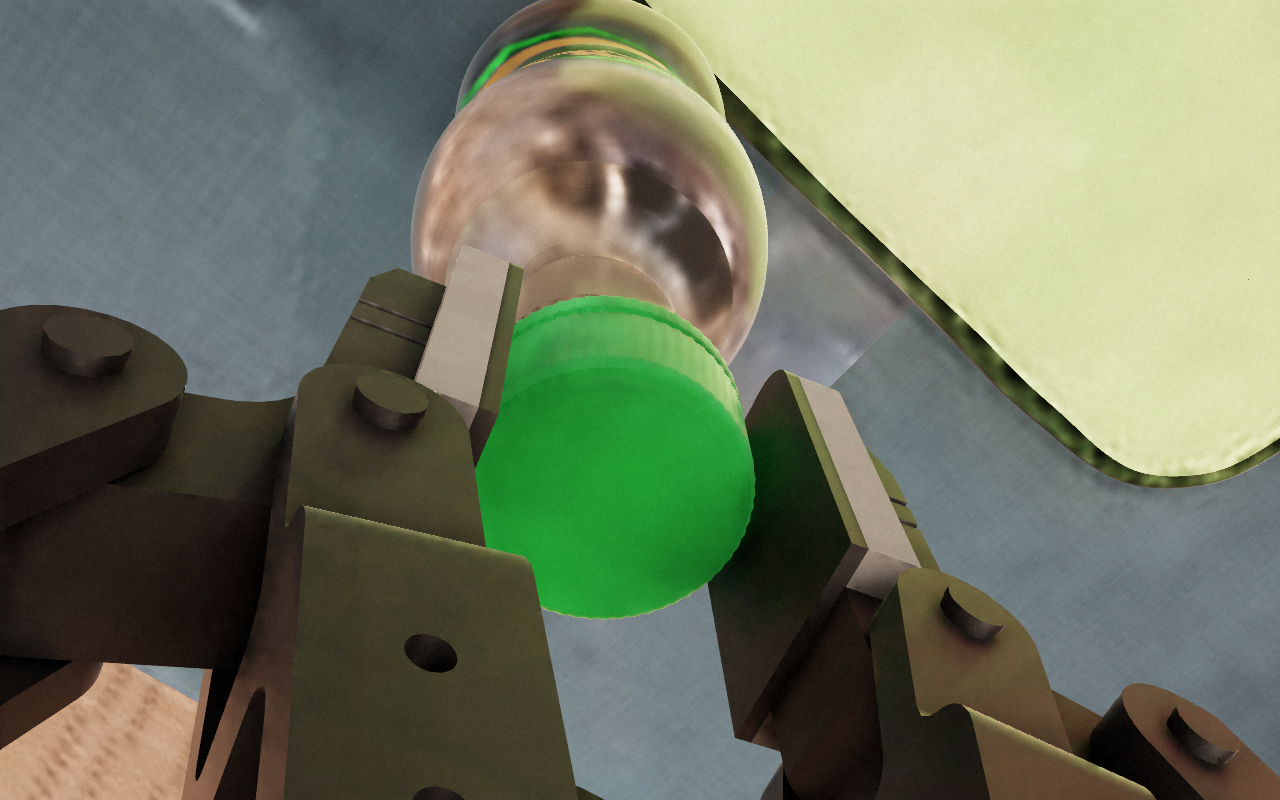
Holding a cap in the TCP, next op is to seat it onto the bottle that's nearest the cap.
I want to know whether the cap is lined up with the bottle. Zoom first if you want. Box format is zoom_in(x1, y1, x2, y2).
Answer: zoom_in(300, 80, 860, 640)
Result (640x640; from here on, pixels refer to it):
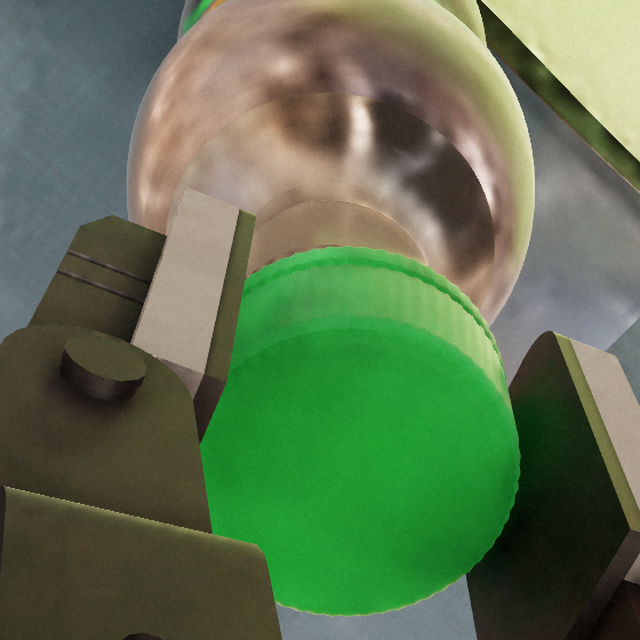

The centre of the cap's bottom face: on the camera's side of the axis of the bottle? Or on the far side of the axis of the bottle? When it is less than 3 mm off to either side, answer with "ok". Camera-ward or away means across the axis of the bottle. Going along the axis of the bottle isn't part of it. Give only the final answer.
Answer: Camera's side

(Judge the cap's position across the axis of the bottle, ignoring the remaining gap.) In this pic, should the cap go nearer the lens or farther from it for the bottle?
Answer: Farther

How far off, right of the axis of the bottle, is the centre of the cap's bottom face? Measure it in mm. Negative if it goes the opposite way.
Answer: 2

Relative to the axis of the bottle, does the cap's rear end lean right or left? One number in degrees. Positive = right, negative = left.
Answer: 1

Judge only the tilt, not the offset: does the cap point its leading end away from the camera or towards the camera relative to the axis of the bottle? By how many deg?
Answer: Away, 1 degree

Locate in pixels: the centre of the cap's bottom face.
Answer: [346, 390]

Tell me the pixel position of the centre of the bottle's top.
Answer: [329, 348]

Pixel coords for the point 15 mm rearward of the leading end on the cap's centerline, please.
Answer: [349, 467]

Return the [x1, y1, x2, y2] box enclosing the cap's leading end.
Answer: [188, 243, 501, 524]

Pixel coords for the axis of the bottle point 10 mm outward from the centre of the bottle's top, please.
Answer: [329, 387]

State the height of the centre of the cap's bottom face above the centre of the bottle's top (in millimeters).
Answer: 23 mm

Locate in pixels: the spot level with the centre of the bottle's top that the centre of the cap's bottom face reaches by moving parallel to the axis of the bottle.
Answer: [345, 295]

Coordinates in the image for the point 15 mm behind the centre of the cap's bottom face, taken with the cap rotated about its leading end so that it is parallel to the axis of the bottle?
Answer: [347, 469]
